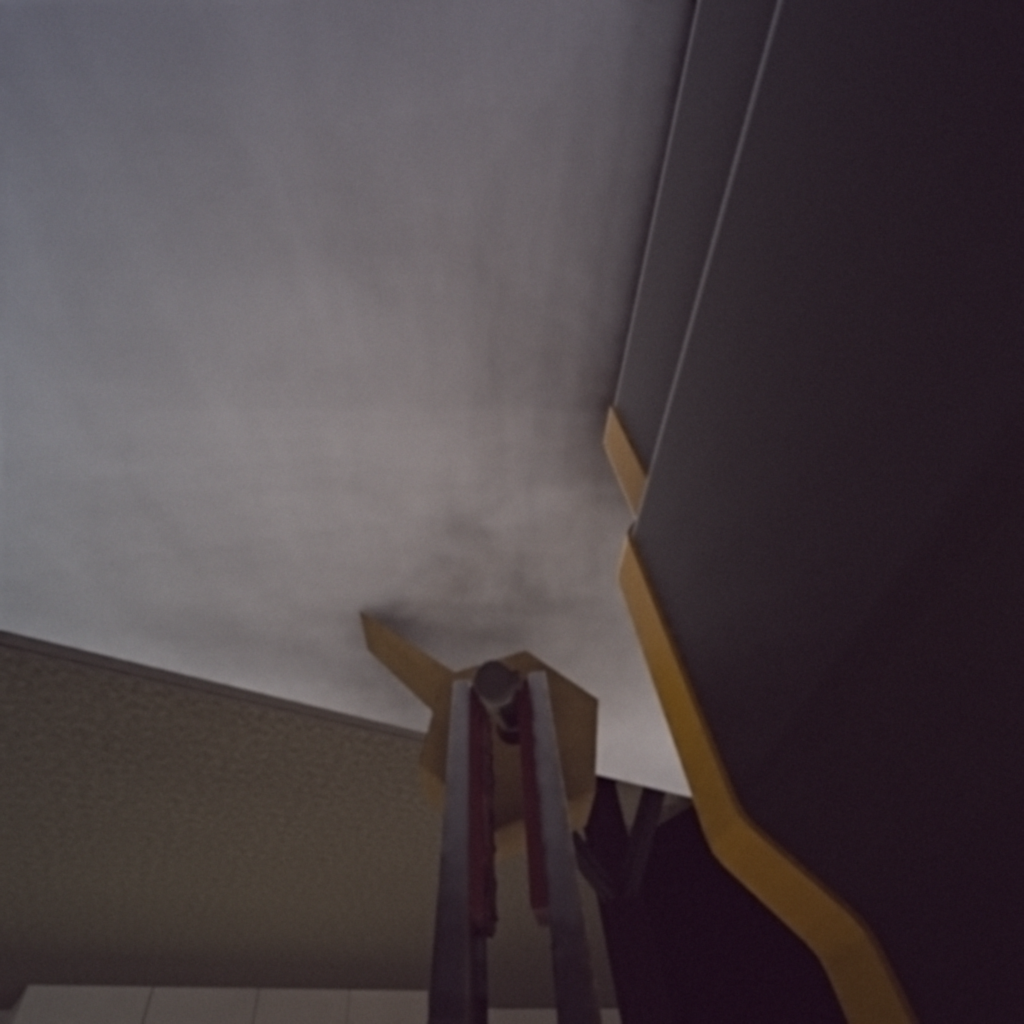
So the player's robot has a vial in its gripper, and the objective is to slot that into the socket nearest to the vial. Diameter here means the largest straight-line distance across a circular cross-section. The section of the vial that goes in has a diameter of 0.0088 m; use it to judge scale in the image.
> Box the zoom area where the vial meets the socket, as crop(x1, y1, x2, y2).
crop(430, 600, 640, 810)
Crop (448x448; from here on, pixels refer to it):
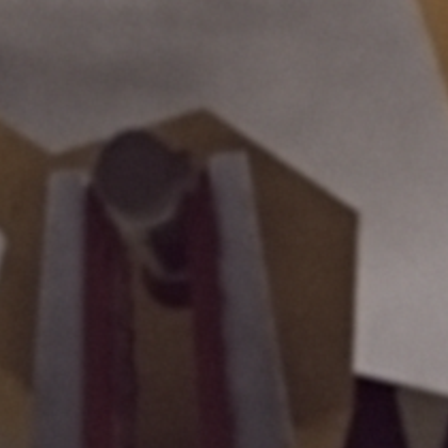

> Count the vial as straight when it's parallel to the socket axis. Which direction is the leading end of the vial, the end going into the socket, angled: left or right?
right

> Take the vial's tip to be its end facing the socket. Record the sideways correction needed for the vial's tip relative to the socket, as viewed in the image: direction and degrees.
Left, 5°

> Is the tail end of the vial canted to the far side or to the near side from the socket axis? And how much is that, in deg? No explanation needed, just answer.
Near side, 23°

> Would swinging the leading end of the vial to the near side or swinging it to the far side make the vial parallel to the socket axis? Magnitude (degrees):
Near side, 23°
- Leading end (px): (174, 244)
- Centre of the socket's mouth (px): (177, 273)
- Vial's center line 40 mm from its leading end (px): (141, 183)
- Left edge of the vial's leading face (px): (140, 242)
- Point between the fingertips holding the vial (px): (158, 218)
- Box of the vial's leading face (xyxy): [140, 208, 209, 280]
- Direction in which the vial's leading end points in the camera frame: [0.08, 0.46, 0.88]
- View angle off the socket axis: 29°
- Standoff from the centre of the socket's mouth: 7.9 mm
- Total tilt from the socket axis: 23°
